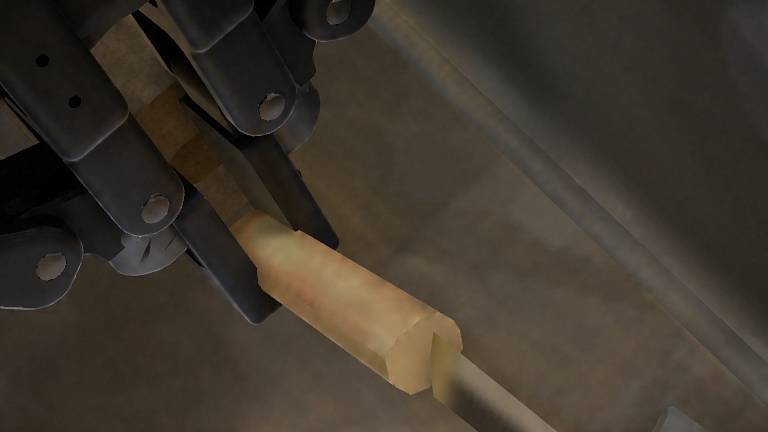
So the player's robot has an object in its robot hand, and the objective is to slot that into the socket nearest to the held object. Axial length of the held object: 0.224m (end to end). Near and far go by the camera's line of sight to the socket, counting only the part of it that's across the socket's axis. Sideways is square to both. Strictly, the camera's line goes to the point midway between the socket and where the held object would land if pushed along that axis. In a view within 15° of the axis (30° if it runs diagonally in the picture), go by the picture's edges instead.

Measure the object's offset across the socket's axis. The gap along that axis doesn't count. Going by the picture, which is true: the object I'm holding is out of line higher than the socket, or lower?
lower

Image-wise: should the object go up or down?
Up

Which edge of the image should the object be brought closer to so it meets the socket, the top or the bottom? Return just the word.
top

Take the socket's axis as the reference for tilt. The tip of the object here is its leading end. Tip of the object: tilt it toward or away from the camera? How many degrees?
Toward, 31°

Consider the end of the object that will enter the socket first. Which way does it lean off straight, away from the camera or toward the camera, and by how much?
Away from the camera, 31°

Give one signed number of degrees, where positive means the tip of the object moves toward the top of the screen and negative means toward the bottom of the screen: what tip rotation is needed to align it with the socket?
4

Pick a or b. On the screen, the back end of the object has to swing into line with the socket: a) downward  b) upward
a

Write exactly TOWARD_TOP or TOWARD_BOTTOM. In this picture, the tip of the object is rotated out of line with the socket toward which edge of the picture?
TOWARD_BOTTOM

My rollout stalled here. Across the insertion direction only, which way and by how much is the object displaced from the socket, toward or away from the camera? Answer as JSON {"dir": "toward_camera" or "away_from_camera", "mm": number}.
{"dir": "away_from_camera", "mm": 6.8}

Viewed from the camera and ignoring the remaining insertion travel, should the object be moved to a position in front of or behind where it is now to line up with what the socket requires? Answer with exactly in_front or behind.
in_front

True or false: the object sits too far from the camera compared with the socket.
True
